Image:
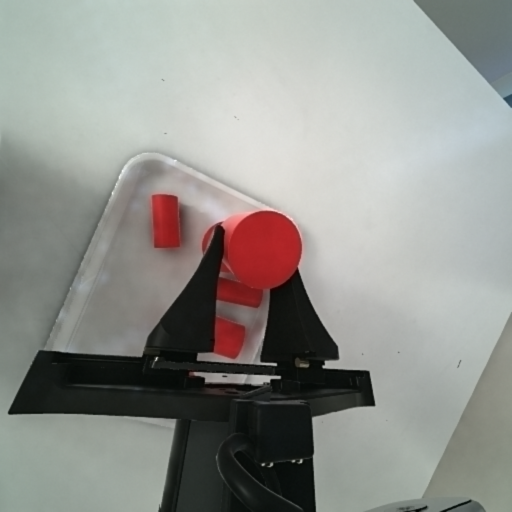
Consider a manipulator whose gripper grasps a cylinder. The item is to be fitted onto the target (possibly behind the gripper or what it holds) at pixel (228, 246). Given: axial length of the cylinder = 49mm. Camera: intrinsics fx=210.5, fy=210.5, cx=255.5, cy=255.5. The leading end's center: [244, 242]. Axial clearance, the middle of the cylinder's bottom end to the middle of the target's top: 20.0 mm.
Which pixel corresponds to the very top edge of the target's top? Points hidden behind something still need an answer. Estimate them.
[228, 220]
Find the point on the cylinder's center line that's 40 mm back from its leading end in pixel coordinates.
[261, 249]
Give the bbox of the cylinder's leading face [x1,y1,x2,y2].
[215, 213, 271, 270]
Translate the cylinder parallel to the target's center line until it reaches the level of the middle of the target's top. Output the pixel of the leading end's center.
[240, 241]
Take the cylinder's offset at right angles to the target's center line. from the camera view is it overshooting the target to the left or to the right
to the right
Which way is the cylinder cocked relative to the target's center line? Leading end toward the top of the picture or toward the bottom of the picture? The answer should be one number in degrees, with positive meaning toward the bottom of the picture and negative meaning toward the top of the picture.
-5
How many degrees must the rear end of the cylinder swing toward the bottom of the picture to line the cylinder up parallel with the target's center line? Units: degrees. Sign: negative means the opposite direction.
-5
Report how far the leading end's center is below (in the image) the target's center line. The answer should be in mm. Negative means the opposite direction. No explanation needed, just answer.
-4.2
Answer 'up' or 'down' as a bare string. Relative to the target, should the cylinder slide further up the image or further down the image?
down
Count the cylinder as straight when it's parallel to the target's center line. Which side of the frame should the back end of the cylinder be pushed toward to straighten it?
Left
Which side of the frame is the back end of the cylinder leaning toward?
Right
